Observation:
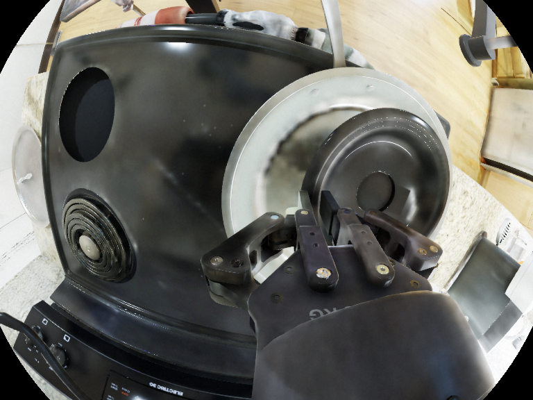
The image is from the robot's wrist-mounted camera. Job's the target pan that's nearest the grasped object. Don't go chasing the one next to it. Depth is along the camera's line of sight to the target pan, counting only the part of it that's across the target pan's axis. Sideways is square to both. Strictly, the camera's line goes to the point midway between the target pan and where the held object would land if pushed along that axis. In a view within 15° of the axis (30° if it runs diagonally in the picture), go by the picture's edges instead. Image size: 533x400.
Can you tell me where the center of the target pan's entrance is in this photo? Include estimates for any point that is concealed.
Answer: [363, 205]

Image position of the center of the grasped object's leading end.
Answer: [374, 192]

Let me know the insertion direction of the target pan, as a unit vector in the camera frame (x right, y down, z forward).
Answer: [-0.01, -0.35, 0.94]

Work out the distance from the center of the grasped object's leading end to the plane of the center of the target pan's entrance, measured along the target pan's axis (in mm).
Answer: 7.4

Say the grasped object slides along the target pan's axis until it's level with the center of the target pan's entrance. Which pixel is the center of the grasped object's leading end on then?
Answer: [371, 190]

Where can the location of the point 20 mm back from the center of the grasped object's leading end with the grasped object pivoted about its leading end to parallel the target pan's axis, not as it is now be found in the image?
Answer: [383, 198]
